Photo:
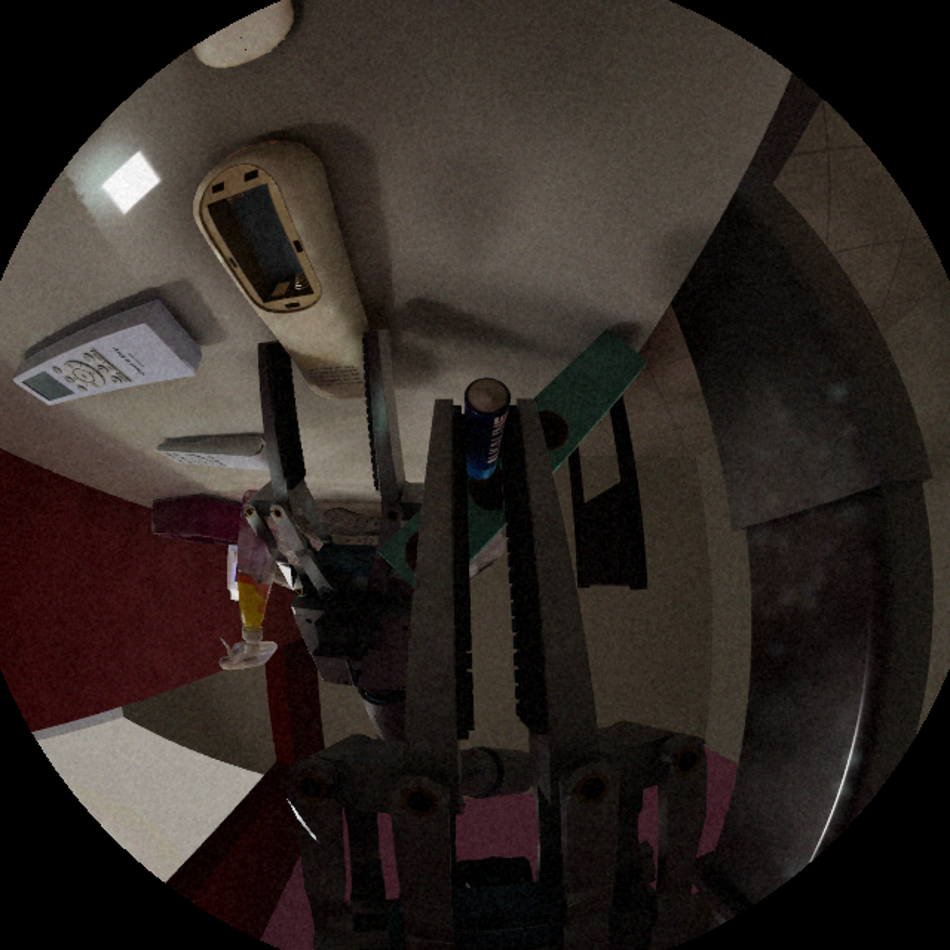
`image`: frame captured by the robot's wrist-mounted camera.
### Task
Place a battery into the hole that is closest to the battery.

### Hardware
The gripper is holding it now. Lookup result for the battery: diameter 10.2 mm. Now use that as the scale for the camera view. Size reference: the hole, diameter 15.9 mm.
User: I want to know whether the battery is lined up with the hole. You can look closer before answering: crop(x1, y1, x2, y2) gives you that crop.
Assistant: crop(380, 400, 530, 550)
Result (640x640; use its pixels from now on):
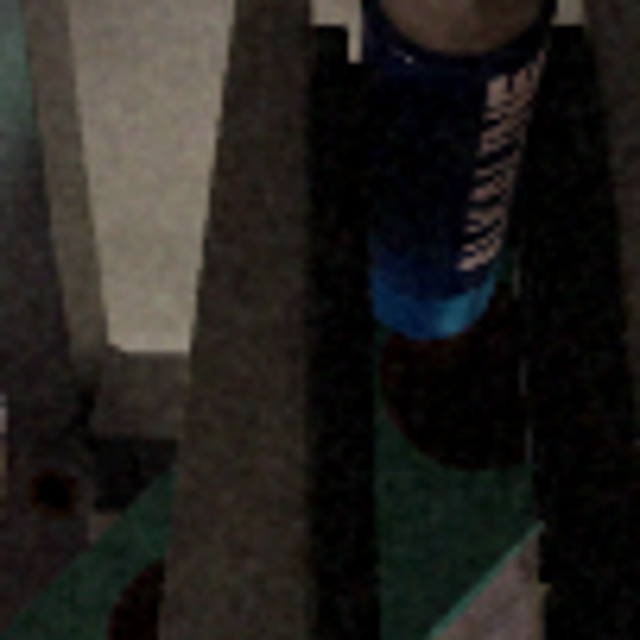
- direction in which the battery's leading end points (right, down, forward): [-0.03, 0.33, 0.94]
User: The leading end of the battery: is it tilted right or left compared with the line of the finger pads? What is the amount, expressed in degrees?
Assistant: 0.0 degrees
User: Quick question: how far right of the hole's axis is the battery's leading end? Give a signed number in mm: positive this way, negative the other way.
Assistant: -5.7
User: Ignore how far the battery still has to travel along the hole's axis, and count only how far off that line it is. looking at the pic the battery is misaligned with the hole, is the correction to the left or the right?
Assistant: to the right
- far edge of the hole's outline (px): (496, 289)
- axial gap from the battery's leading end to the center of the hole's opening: 15.8 mm
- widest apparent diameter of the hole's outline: 183 px
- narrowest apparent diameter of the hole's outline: 174 px
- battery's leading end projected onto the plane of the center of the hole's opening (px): (419, 335)
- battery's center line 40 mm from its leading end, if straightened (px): (457, 45)
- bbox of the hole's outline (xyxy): [387, 288, 569, 462]
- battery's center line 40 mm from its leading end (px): (456, 14)
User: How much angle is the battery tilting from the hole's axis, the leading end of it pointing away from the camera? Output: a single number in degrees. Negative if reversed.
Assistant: -2.6
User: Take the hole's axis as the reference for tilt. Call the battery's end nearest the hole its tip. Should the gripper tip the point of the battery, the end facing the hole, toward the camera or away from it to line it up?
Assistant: Away from it
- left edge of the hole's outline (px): (388, 355)
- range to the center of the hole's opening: 13.1 cm
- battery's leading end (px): (427, 279)
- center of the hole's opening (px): (478, 374)
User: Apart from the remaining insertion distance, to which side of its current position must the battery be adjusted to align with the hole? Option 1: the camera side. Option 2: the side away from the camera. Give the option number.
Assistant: 1
